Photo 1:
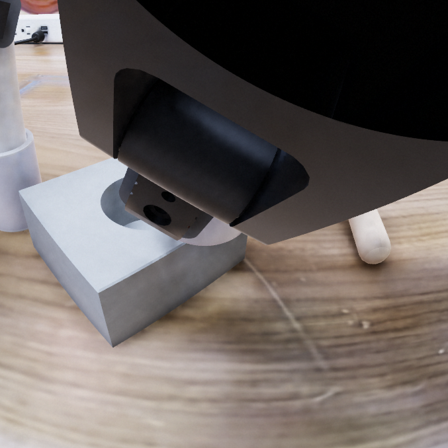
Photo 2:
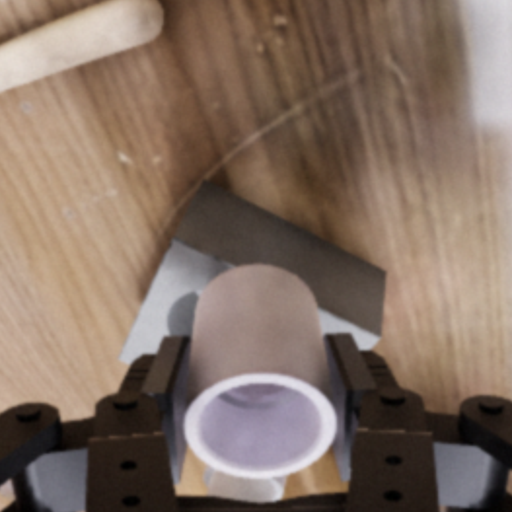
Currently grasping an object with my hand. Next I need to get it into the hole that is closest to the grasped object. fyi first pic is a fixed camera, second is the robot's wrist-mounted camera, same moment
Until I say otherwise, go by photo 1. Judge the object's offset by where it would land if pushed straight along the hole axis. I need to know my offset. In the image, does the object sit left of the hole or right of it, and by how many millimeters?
Right of it, 18 mm

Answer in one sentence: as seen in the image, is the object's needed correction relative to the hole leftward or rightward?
Its needed correction is leftward.

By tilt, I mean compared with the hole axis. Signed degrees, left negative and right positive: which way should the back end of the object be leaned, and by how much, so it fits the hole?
-3°

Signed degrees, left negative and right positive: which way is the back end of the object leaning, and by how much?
+3°

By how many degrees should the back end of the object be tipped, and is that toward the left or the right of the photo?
3°, toward the left.

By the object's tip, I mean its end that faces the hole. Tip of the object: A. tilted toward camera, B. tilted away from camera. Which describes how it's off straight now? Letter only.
B

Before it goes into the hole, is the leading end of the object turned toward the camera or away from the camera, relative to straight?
away

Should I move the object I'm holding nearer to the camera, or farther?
I should move it farther.
